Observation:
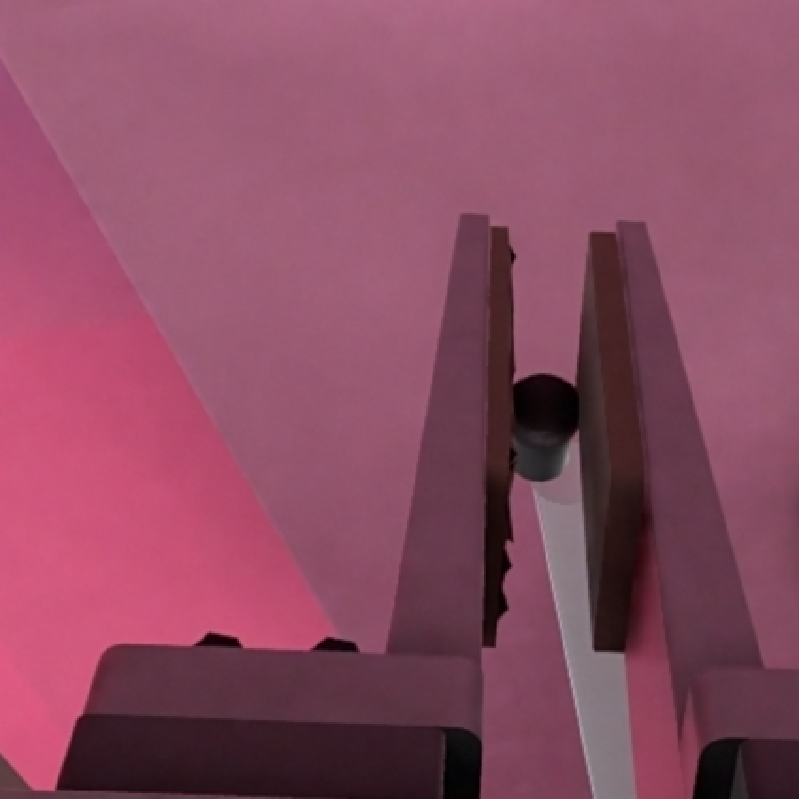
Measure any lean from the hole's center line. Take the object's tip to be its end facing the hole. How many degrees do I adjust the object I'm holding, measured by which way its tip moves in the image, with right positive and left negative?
8°
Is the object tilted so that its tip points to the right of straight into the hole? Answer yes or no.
no
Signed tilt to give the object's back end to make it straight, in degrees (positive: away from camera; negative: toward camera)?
+13°
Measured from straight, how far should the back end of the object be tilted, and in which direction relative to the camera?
13°, away from the camera
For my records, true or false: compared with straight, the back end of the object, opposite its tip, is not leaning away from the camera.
True
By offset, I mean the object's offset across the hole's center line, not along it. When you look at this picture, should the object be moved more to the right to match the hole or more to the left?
right
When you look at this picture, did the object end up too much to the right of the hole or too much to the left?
left
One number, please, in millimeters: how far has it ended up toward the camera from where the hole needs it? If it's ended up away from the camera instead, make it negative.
-0.9 mm
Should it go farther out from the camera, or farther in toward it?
Farther in toward the camera, 0.9 mm.
